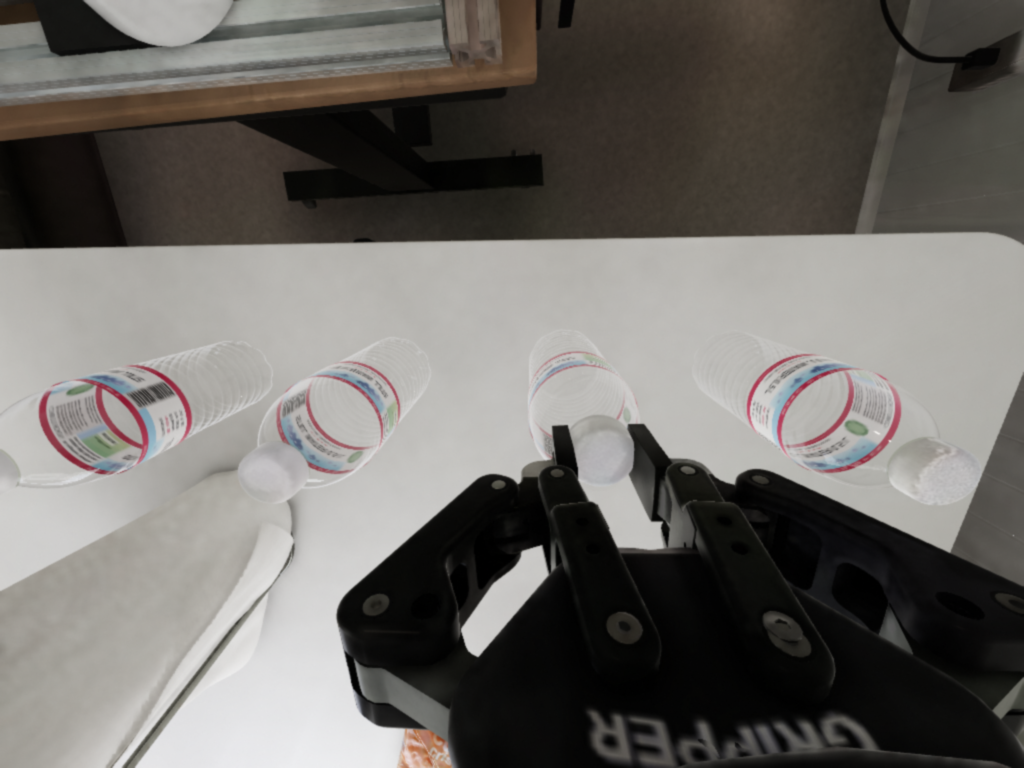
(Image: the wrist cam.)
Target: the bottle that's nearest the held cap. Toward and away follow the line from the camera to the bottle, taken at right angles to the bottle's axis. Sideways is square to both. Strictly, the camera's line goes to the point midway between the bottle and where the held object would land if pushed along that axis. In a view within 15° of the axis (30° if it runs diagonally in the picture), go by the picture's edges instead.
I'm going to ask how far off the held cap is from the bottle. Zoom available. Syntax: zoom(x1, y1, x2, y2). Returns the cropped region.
zoom(520, 340, 710, 530)
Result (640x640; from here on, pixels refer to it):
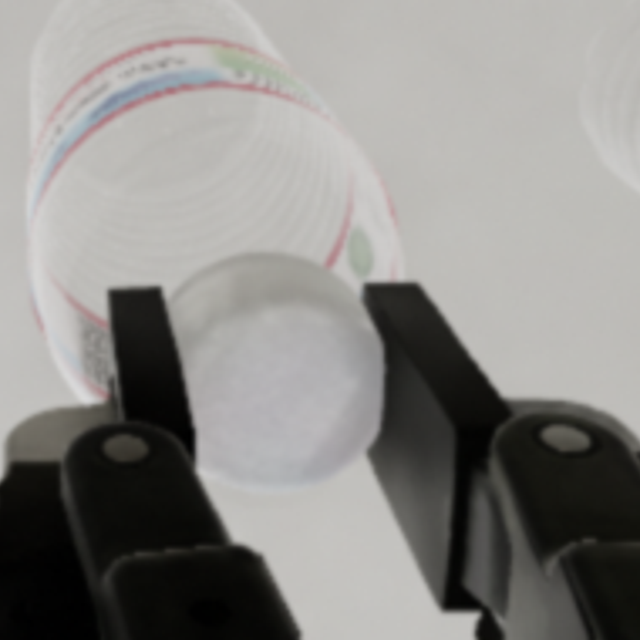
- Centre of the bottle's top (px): [271, 436]
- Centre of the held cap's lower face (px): [260, 353]
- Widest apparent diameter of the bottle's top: 173 px
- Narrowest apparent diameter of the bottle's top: 149 px
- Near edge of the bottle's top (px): [244, 364]
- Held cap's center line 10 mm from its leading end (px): [273, 390]

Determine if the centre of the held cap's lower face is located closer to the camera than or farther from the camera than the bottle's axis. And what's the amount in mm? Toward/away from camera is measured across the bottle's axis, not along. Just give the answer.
Closer, 13.0 mm
